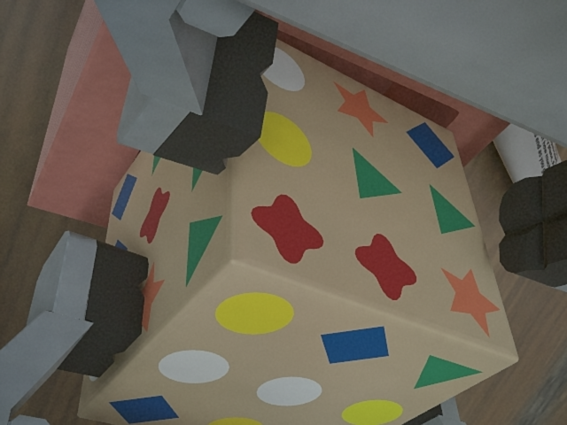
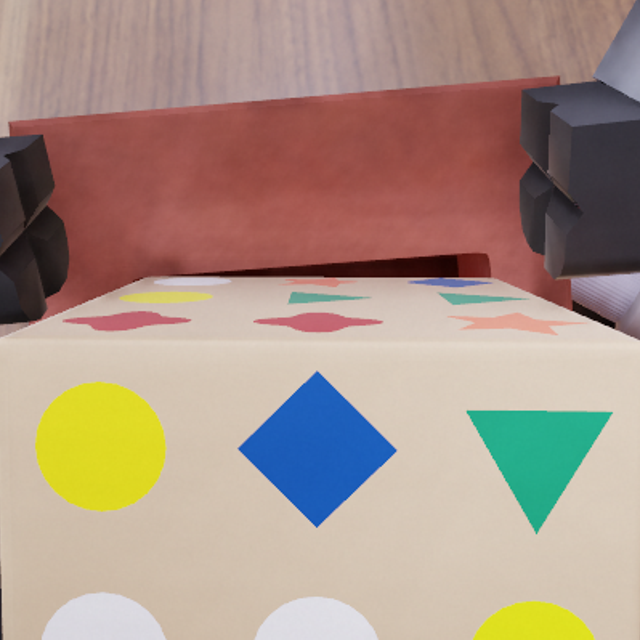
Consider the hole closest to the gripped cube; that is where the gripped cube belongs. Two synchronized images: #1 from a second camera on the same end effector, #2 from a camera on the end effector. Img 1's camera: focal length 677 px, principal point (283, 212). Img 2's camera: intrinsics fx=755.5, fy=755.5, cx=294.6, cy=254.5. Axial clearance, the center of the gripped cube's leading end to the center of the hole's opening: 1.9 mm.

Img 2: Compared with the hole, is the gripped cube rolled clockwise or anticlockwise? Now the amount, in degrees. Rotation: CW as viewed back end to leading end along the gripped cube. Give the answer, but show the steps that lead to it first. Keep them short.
Across its leading end, its midline runs from (146, 447) to (495, 451)
Matched to the hole, that would run from (147, 460) to (494, 438)
So it's rolled about 4° clockwise
=> 4 deg clockwise

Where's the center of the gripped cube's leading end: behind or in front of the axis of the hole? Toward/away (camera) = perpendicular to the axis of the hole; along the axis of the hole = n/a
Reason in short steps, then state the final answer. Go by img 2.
Img 2: leading end at (319, 449), hole at (321, 441)
Img 1: leading end at (277, 160), hole at (281, 153)
Let g be the gap along the axis, d the offset away from img 2's camera, and s the offset to the right in img 2
s ≈ -0.4 mm
In img 2 it looks 1.3 mm out along the axis: 0.31 g + 0.95 d + 0.01 s = 1.3
In img 1 it looks 1.6 mm out along the axis: 0.71 g + 0.57 d + 0.41 s = 1.6
Solving: g = 1.9 mm, d = 0.8 mm
=> behind

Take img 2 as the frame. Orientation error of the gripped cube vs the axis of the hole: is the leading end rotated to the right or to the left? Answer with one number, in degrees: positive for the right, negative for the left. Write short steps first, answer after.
Leading end at (319, 449)
50 mm back along its center line: (317, 619)
If it were straight, that would be at (318, 621)
The difference has a component of 1.7 px to the left
At about 10.47 px/mm, that's 1.7 / 10.47 = 0.2 mm
Its back end leans asin(0.2 / 50) = 0° that way
=> 0
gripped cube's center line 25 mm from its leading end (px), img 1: (282, 248)
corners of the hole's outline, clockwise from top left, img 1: (219, 3), (461, 112), (322, 254), (116, 191)
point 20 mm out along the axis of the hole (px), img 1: (284, 221)
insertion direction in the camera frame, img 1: [-0.04, -0.77, 0.64]
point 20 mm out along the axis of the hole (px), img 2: (322, 487)
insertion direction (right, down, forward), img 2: [0.03, -0.07, 1.00]
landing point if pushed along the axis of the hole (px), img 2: (319, 446)
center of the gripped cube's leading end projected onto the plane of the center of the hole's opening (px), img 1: (277, 155)
